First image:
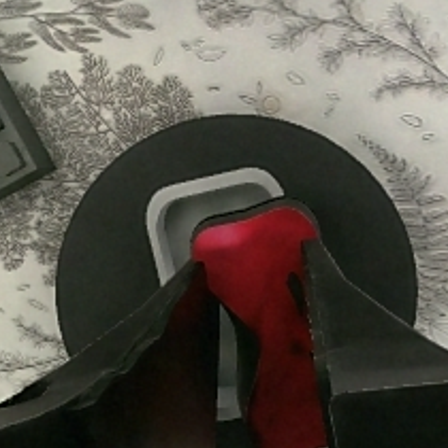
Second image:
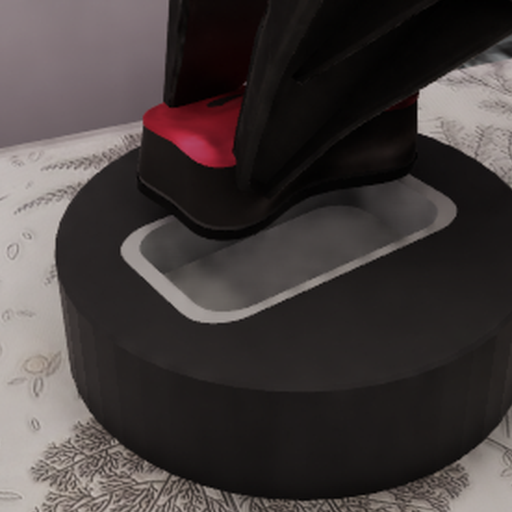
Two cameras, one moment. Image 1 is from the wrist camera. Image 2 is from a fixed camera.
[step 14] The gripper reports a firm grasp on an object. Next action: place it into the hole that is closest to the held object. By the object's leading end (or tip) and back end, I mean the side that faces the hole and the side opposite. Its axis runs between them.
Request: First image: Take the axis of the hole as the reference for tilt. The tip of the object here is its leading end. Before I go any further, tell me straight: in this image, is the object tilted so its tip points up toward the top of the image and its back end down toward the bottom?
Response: Yes
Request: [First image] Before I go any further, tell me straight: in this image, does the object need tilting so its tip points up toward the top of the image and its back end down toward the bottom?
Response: No
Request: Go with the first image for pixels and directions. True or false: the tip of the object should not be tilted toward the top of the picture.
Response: True
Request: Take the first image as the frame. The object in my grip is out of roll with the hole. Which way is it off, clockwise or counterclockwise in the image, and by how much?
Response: Counterclockwise, by 3.4°.
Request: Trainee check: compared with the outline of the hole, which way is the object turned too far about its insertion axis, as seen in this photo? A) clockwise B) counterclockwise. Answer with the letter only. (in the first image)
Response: B
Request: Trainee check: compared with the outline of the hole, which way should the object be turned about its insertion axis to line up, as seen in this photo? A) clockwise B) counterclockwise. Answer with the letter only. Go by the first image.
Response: A
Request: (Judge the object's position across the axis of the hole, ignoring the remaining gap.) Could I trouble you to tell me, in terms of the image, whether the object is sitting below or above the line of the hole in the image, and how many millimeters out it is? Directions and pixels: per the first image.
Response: Below, 3 mm
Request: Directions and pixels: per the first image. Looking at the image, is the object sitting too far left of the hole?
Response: No
